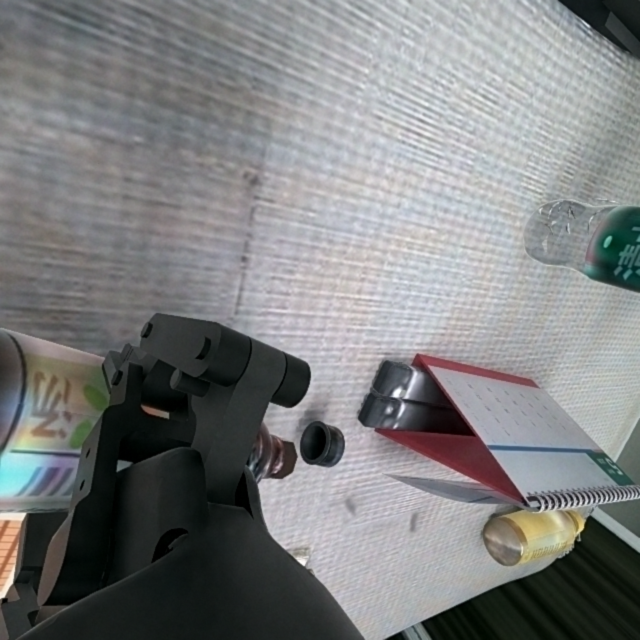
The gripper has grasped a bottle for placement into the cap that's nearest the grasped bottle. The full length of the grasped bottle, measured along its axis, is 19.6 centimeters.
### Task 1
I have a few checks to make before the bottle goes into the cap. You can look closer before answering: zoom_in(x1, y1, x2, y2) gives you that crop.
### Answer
zoom_in(220, 390, 380, 550)
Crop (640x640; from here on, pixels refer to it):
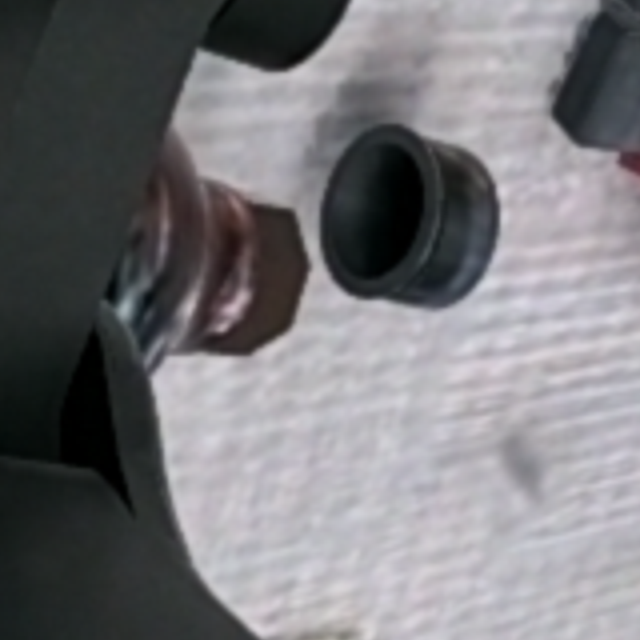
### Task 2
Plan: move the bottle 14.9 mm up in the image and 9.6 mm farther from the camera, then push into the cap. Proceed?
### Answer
No. Swing the bottle's rear end 3 deg up in the image and 9 deg farther from the camera, pivoting on its leading end. Then make that move, and push it straight in.
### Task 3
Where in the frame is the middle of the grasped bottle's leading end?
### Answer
(251,273)
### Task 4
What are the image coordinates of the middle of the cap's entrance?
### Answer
(376,209)
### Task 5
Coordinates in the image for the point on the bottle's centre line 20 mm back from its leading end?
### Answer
(163,260)
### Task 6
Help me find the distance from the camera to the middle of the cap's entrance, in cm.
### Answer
29.9 cm
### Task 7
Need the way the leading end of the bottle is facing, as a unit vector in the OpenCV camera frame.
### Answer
[0.60, 0.35, 0.72]
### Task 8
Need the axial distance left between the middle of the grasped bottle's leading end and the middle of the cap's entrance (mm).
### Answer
32.2 mm
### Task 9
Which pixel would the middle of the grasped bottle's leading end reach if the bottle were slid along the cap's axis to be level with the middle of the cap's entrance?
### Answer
(392,304)
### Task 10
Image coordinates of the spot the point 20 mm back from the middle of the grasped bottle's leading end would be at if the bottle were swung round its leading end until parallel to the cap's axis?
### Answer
(151,251)
